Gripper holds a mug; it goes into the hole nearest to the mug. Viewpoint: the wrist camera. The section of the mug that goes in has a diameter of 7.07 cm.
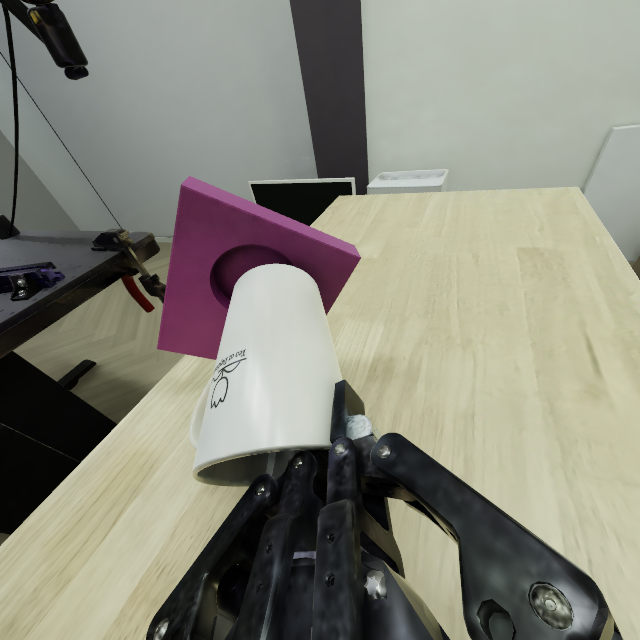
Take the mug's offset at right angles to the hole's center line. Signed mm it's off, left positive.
-18 mm
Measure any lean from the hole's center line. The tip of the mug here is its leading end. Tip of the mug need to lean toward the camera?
No
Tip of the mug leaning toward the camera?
Yes
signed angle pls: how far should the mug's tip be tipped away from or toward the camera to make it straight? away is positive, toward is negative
+11°
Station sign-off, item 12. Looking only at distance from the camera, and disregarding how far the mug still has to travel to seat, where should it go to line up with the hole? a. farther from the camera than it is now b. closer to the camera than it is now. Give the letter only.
b
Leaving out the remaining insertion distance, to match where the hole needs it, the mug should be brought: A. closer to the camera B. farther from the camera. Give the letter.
A
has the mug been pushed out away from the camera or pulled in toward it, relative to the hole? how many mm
pushed out away from the camera, 2 mm
